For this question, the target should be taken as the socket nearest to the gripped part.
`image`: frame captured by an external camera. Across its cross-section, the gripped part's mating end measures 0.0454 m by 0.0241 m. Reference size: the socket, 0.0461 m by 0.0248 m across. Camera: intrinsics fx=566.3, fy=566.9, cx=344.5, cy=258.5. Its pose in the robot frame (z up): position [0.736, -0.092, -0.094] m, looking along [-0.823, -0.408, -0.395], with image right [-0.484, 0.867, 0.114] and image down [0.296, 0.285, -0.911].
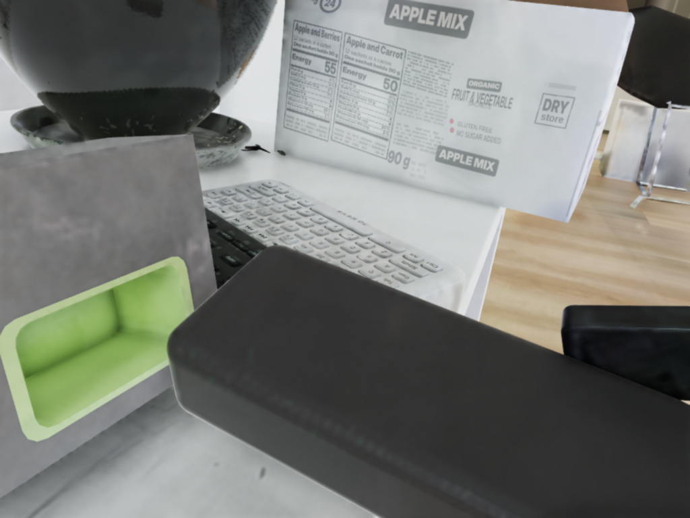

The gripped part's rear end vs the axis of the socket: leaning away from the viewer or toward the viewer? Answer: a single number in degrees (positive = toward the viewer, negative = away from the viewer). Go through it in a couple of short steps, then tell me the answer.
If it were straight, the gripped part would be seen about 50° from end-on
It's seen about 61° from end-on
Its rear end leans 61 - 50 = 11° away from the viewer, so its leading end points toward the viewer
So: -11

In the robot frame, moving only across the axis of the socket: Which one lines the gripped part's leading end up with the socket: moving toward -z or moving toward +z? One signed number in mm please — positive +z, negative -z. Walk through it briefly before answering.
Move toward the bottom of the picture ≈ 10.3 mm, along [0.52, 0.19, -0.84]
Move away from the viewer ≈ -16.3 mm, along [-0.86, 0.11, -0.50]
z: 10.3 × -0.84 + -16.3 × -0.5 = -0.5 mm
So: -0.5

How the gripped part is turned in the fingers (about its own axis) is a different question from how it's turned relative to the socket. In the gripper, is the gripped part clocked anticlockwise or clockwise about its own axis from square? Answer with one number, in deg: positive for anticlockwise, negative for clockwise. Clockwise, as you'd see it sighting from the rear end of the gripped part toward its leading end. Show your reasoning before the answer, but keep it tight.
Across its leading end, its midline runs from (166, 368) to (268, 271)
Square in the fingers, that would run from (167, 371) to (268, 268)
So it's rolled about 3° clockwise
So: -3

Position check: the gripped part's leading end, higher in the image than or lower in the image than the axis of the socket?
Higher

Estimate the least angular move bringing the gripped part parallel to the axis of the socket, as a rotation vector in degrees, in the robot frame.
[17, 1, -2]

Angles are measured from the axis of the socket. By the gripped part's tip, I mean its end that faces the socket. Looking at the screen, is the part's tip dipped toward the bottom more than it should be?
No

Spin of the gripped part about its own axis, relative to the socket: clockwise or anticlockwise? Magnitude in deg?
Anticlockwise, 15°

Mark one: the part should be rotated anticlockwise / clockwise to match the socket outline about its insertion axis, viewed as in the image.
clockwise

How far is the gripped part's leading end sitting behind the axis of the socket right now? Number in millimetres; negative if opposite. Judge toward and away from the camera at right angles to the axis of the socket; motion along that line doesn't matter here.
16.3
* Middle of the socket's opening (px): (115, 338)
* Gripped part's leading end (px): (222, 315)
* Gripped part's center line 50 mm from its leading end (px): (400, 397)
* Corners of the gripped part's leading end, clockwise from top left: (159, 335), (267, 240), (269, 300), (172, 398)
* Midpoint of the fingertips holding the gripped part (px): (543, 446)
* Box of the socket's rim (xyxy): [10, 261, 191, 435]
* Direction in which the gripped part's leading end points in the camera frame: [-0.88, -0.34, 0.34]
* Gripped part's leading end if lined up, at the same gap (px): (166, 349)
